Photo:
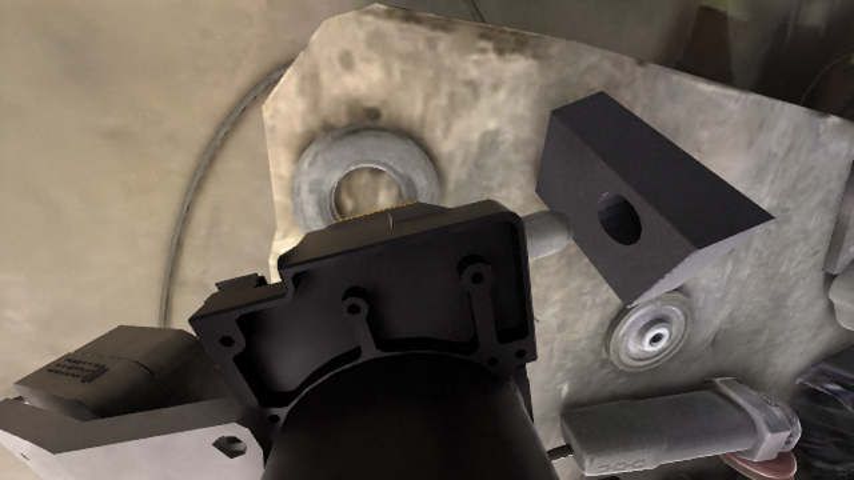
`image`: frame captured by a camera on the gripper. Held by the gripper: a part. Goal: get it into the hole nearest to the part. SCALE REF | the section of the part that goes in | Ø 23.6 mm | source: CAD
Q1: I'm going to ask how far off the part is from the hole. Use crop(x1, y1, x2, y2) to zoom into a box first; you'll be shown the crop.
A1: crop(500, 130, 680, 310)
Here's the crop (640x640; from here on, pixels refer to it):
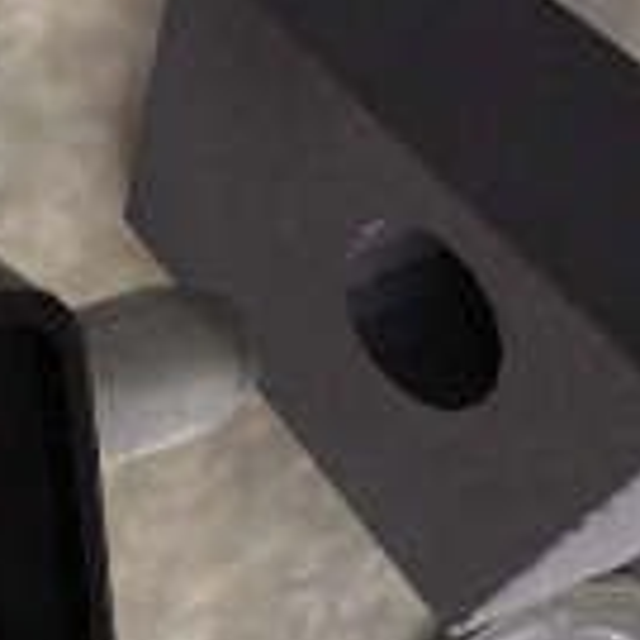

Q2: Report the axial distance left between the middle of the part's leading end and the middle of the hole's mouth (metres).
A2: 0.0242 m

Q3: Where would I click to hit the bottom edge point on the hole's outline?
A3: (465, 411)

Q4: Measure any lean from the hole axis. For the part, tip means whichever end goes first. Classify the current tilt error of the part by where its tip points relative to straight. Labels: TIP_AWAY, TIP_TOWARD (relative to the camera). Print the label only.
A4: TIP_AWAY

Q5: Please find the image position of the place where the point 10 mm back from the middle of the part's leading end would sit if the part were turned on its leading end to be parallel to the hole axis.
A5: (156, 370)

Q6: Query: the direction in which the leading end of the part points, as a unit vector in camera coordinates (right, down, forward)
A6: [0.95, -0.29, 0.15]

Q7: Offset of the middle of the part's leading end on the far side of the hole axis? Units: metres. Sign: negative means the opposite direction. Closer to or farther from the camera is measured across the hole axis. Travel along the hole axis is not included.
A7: 0.0077

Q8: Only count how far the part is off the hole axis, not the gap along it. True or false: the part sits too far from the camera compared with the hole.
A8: True

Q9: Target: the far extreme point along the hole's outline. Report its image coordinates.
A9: (358, 338)

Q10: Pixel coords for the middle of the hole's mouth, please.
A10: (415, 317)

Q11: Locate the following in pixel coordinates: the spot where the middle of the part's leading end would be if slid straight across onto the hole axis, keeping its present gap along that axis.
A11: (262, 380)

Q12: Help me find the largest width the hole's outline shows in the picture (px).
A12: 211 px

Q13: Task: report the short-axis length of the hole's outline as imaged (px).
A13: 132 px

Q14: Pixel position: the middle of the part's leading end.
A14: (216, 345)
